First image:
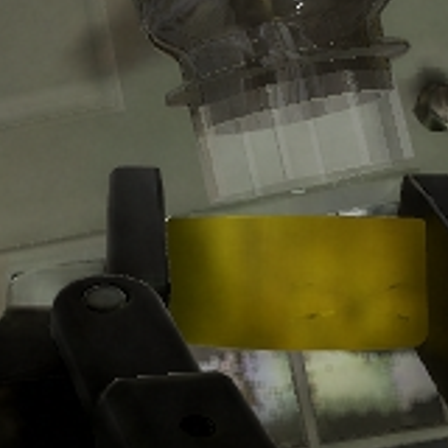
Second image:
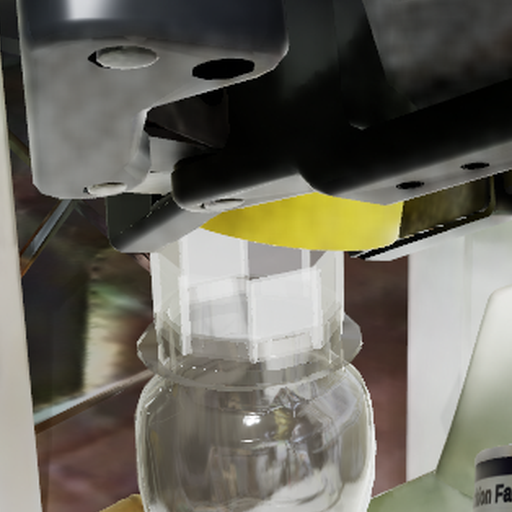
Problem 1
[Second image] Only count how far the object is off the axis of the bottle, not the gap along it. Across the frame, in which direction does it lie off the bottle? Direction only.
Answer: right

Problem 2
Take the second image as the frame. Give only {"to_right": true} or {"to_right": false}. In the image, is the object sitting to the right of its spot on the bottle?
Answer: {"to_right": true}

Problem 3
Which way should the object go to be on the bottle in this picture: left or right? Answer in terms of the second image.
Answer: left

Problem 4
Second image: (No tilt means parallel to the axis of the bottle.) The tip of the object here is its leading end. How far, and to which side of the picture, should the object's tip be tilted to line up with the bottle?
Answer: 9° to the right

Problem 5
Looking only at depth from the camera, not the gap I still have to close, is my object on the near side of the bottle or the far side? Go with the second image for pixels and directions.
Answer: It's on the near side.

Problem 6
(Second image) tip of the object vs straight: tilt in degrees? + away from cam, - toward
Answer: -6°

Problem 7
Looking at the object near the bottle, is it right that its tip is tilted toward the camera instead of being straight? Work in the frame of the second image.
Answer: Yes
